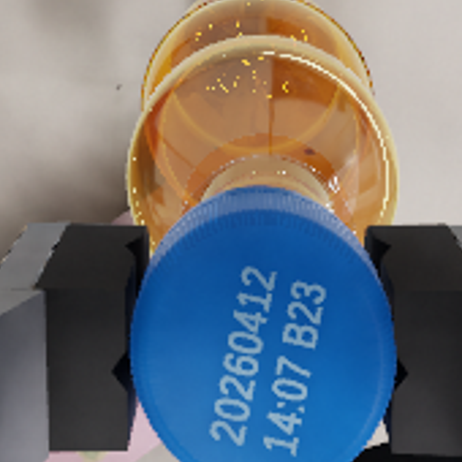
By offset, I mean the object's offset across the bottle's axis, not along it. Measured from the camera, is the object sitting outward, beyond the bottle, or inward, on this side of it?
Inward
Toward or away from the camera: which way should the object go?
Away from the camera
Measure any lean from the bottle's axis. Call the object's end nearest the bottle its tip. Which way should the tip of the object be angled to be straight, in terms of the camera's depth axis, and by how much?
Toward the camera, 13°
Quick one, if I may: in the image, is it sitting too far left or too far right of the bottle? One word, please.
left
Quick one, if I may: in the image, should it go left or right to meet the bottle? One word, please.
right
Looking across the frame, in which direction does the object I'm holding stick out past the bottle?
To the left.
